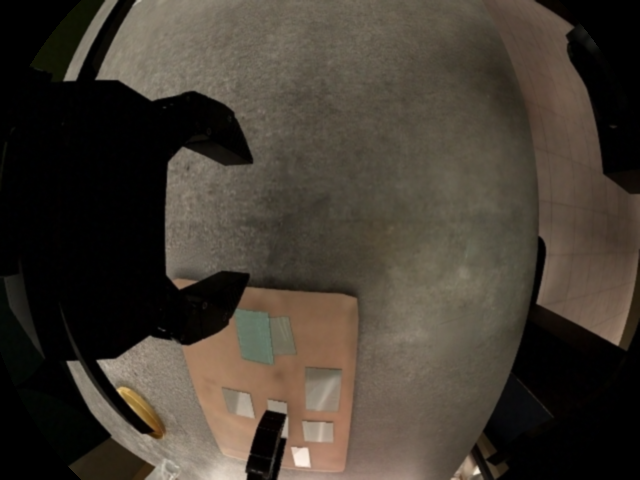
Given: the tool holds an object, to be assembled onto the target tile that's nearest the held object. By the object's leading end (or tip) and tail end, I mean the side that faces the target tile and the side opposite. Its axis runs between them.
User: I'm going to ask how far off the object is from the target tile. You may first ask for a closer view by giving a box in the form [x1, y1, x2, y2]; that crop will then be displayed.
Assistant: [230, 350, 330, 450]
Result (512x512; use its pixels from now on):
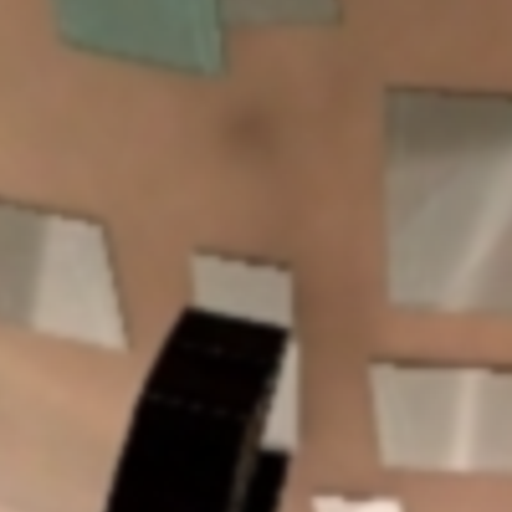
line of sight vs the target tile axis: 52°
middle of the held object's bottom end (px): (249, 386)
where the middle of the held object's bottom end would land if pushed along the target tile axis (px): (259, 356)
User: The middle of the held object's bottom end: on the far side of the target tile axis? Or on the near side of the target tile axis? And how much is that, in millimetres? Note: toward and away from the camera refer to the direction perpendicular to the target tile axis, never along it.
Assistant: Can't tell exactly from this view: probably between 8.0 mm to the near side and 3.0 mm to the far side. I'd look again from closer, or from another side.
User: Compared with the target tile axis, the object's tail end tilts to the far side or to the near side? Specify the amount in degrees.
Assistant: far side, 12°
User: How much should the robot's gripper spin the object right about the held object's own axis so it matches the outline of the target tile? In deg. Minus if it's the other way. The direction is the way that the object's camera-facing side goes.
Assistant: -4
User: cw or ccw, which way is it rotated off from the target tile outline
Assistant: cw
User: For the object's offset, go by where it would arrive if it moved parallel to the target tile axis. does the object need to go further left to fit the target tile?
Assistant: yes
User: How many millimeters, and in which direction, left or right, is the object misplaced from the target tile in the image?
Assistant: 3.2 mm, right
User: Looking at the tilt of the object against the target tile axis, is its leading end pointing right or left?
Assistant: left
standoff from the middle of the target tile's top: 12.4 mm
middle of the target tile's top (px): (247, 359)
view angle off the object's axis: 65°
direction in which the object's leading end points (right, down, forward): [0.08, -0.31, 0.95]
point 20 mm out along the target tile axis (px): (229, 407)
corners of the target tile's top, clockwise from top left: (190, 251), (292, 270), (299, 449), (209, 432)
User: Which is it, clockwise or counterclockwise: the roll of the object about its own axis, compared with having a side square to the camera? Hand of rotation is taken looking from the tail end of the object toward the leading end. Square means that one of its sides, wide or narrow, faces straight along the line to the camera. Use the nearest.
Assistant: counterclockwise
